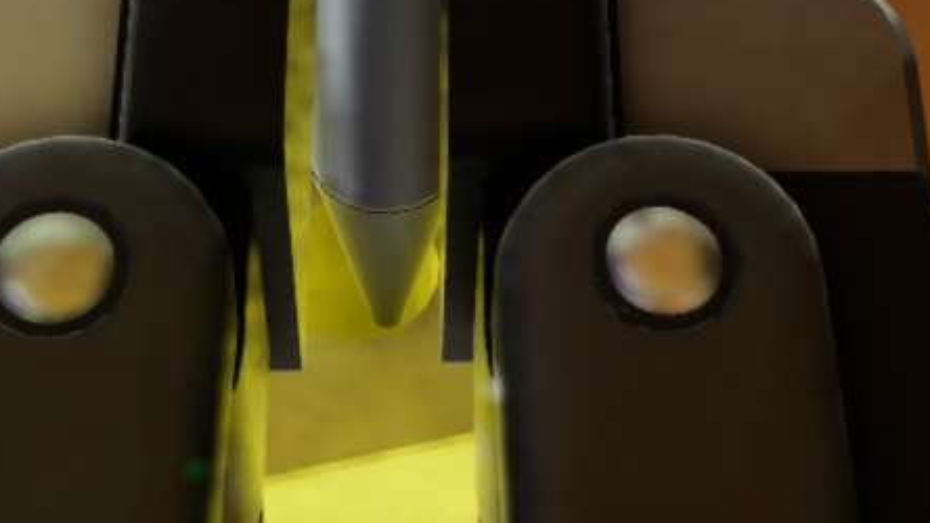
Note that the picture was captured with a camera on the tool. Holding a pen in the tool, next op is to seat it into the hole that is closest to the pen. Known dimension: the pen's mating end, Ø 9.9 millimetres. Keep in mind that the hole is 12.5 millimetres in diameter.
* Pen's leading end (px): (387, 313)
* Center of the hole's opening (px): (352, 267)
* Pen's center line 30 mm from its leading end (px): (385, 42)
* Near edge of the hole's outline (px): (352, 341)
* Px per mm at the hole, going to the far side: 11.4
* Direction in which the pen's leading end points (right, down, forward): [-0.07, 0.68, 0.73]
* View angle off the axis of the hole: 34.6°
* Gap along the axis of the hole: 3.3 mm
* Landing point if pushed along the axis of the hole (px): (387, 338)
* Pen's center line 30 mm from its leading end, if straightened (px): (390, 38)
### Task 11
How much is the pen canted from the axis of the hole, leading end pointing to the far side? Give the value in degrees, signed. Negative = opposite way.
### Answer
+0.6
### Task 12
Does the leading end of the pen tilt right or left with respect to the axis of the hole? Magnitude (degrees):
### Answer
Right, 0.6°
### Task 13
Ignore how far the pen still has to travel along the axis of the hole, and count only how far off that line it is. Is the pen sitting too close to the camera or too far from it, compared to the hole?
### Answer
Too close
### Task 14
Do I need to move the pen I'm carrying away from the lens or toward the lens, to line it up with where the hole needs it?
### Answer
I need to move it away from the lens.
